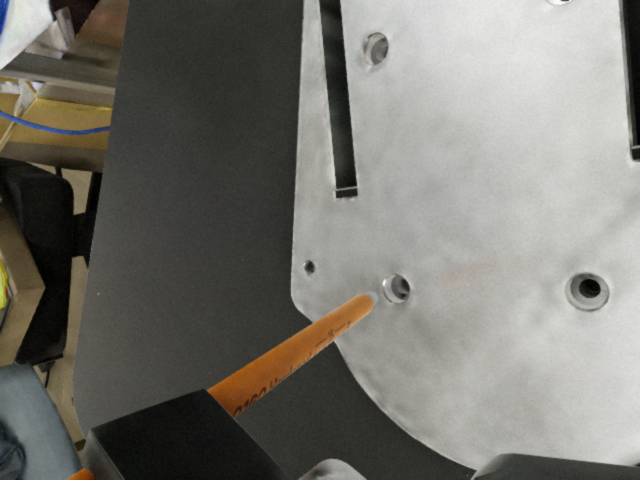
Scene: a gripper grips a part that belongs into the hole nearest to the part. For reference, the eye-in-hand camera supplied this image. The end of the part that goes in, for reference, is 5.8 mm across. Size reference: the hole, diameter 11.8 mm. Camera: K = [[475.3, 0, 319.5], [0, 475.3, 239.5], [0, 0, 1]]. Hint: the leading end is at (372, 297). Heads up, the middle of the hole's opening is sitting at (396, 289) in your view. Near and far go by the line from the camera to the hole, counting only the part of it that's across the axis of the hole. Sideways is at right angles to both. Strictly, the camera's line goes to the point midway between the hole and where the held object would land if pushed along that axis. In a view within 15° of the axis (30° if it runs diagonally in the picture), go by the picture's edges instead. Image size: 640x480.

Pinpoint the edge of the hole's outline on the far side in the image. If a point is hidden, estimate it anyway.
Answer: (384, 293)
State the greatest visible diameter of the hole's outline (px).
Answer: 29 px
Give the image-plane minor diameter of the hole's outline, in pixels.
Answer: 25 px
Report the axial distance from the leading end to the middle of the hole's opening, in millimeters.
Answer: 19.1 mm
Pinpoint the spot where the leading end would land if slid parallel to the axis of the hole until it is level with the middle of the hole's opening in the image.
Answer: (396, 288)
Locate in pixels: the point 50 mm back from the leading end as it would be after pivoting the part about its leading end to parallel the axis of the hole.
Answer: (288, 327)
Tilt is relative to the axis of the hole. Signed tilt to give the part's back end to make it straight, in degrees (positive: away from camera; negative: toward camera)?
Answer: +11°
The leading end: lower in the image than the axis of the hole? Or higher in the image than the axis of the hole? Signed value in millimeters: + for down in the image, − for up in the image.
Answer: -0.2
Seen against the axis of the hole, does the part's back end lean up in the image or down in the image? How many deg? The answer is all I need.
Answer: Down, 6 deg
